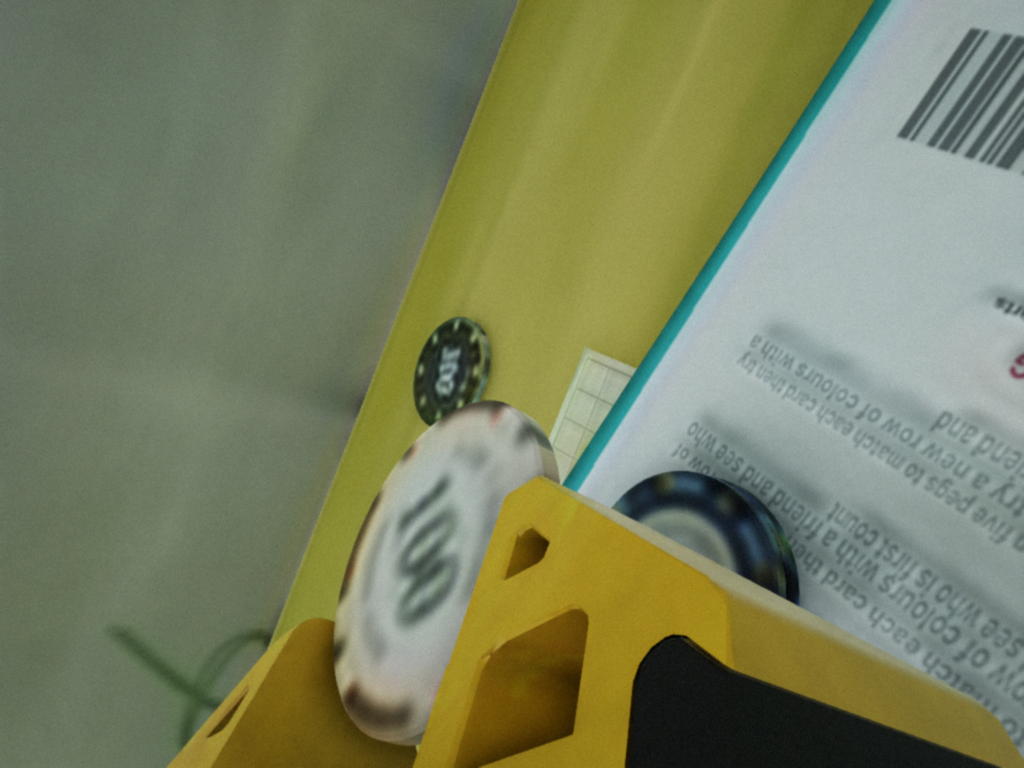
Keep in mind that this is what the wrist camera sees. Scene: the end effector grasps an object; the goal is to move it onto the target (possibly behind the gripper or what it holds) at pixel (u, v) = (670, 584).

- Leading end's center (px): [447, 563]
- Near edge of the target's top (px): [777, 594]
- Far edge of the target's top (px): [584, 575]
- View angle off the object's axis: 59 degrees
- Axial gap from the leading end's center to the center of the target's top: 56.9 mm
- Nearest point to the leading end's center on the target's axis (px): [401, 556]
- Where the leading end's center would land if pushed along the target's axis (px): [718, 590]
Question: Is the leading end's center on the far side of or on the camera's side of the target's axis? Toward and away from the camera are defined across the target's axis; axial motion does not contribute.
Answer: Camera's side
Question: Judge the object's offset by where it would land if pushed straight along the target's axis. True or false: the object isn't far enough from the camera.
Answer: True
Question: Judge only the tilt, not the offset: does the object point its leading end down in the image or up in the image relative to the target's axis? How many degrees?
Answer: Down, 13 degrees
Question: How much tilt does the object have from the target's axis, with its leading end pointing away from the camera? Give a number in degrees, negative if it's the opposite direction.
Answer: -6
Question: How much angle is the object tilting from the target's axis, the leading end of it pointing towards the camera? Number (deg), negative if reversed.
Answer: 6
